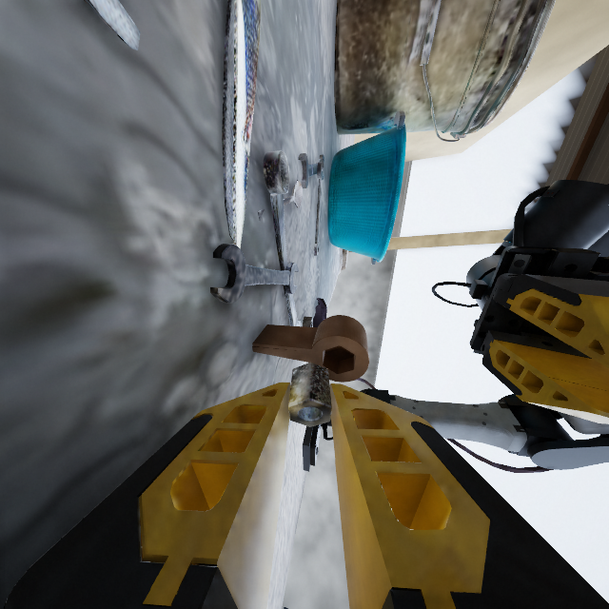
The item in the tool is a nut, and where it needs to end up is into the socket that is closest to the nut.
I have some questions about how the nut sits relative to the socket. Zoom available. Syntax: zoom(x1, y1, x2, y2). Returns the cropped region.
zoom(220, 270, 380, 430)
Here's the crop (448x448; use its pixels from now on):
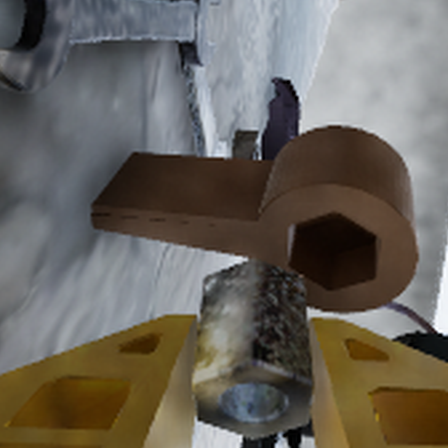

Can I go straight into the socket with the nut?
No. Swing the nut's back end 11 degrees to the left and 5 degrees toward the viewer, pivoting on its leading end. Move the nut 13.1 mm to the right and 2.5 mm away from the viewer. Then push it straight in.
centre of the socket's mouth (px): [332, 252]
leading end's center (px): [253, 297]
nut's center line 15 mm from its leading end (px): [253, 379]
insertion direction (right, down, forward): [0.22, -0.41, 0.88]
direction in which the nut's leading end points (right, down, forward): [0.03, -0.51, 0.86]
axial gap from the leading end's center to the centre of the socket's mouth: 18.7 mm
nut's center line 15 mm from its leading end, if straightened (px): [234, 370]
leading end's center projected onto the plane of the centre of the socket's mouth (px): [271, 229]
